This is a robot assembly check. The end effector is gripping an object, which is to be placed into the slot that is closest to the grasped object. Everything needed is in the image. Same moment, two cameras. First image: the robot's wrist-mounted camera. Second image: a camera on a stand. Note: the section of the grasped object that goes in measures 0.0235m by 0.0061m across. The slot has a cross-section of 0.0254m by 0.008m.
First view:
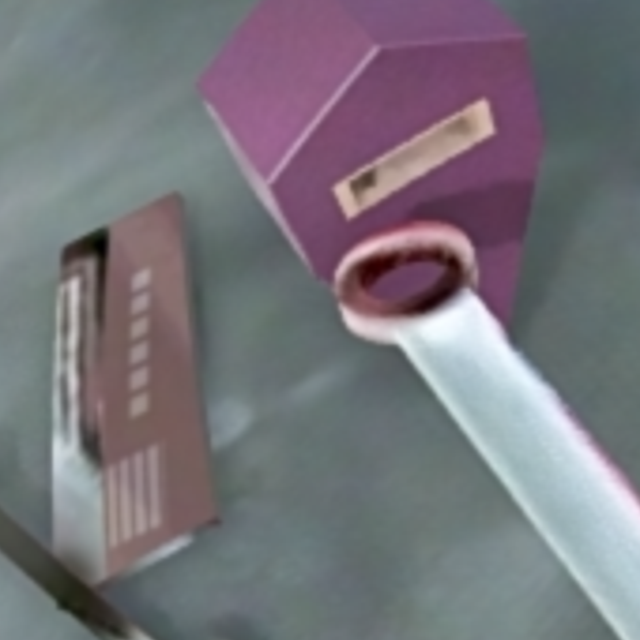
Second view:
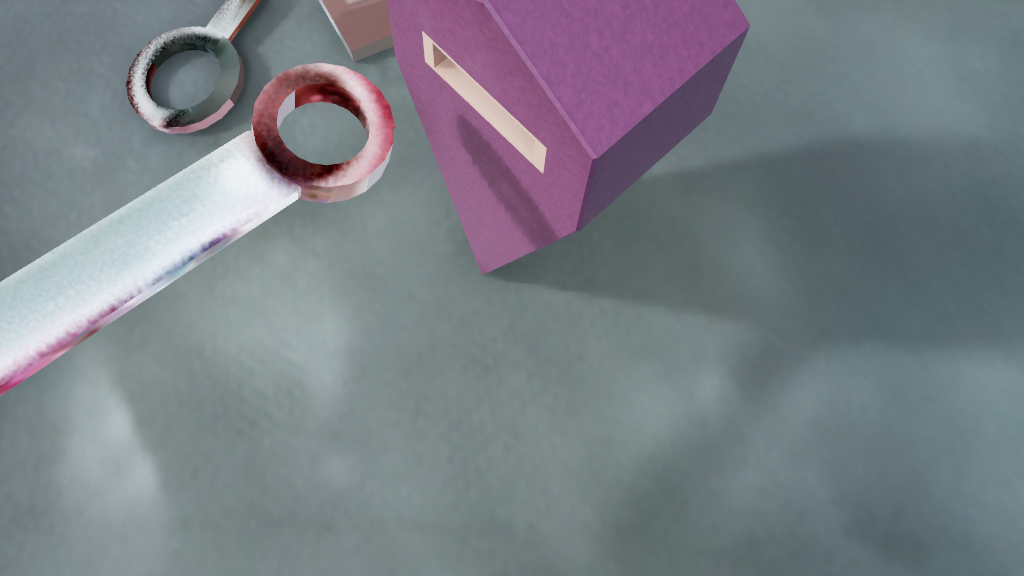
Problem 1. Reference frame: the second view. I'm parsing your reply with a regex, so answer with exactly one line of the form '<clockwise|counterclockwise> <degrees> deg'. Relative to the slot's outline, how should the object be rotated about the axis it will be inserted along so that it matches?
counterclockwise 7 deg

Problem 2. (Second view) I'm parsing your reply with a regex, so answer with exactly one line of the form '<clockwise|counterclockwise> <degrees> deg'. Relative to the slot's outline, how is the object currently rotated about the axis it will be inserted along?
clockwise 7 deg

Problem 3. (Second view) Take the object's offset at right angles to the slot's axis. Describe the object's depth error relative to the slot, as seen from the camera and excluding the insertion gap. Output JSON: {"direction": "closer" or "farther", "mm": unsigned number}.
{"direction": "farther", "mm": 7.9}

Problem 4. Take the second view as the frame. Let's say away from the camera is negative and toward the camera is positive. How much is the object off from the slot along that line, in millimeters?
-7.9 mm

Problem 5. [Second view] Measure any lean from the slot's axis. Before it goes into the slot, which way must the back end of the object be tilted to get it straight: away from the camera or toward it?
The back end must be tilted 8° away from the camera.
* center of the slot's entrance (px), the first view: (415, 157)
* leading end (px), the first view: (379, 246)
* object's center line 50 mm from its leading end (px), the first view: (513, 414)
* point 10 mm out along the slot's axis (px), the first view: (441, 188)
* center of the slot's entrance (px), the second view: (483, 102)
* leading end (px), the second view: (377, 97)
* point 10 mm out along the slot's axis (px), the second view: (439, 138)
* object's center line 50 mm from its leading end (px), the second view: (126, 259)
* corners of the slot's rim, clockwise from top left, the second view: (432, 42), (535, 140), (533, 162), (434, 68)
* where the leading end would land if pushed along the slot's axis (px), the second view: (428, 57)
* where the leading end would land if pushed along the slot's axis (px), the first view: (349, 207)

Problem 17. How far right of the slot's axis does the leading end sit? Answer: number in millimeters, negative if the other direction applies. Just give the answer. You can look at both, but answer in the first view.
-14.2

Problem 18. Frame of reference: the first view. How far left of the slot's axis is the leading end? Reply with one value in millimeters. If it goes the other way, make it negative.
+14.2
